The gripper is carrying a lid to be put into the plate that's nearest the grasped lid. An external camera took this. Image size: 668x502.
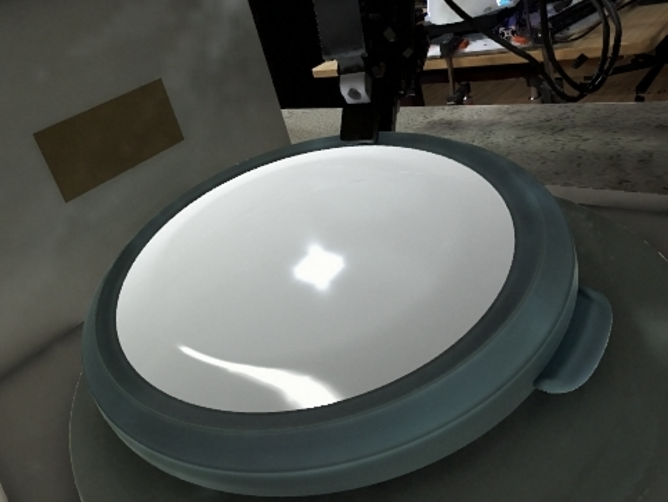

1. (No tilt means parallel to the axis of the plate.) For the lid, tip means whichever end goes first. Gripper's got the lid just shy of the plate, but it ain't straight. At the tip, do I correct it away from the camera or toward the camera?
Toward
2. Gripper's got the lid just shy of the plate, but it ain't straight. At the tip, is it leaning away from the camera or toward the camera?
Away
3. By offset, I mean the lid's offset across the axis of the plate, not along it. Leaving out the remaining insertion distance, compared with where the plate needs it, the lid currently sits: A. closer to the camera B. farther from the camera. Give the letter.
B
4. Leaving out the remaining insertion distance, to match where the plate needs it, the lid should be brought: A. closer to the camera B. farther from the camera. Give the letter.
A
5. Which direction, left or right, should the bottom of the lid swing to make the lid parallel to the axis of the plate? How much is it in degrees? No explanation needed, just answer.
1° left
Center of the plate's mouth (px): (338, 302)
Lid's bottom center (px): (310, 264)
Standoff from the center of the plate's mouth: 0.020 m
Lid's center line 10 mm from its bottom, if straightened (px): (304, 247)
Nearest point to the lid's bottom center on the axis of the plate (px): (327, 267)
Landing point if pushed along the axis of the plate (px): (321, 298)
